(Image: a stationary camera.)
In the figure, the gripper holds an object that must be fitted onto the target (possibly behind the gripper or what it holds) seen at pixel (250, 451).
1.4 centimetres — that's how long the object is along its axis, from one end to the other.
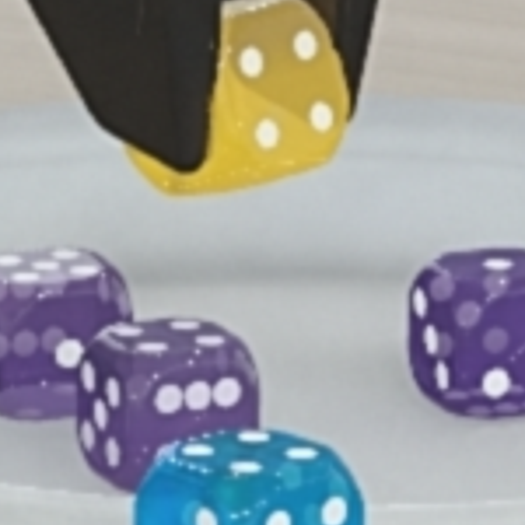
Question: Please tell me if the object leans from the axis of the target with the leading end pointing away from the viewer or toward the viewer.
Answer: toward

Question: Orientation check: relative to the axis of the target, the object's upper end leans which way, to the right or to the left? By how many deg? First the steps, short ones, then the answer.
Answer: Leading end at (249, 179)
10 mm back along its center line: (222, 58)
If it were straight, that would be at (250, 59)
The difference has a component of 28.1 px to the left
At about 12.41 px/mm, that's 28.1 / 12.41 = 2.3 mm
Its upper end leans asin(2.3 / 10) = 13° that way, so its leading end points to the right
So: left, 13 deg

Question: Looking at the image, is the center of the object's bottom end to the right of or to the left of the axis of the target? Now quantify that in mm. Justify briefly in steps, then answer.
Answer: Leading end at (249, 179), target at (250, 451)
Gap along the axis ≈ 19.8 mm
Pushed straight on, it lands at (246, 413)
Its miss has a component of 4.6 px to the left
Scale that way ≈ 12.37 px/mm
Offset = 4.6 / 12.37 = 0.4 mm
So: left, 0.4 mm

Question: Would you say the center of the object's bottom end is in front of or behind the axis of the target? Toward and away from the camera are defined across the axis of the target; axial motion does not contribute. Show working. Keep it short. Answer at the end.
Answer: Leading end at (249, 179), target at (250, 451)
Gap along the axis ≈ 19.8 mm
Pushed straight on, it lands at (246, 413)
Its miss has a component of 38.0 px away from the viewer
Scale that way ≈ 3.52 px/mm
Offset = 38.0 / 3.52 = 10.8 mm
So: behind
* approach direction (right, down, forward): [-0.03, 0.96, 0.28]
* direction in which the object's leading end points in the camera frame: [0.21, 0.97, 0.14]
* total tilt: 15 deg
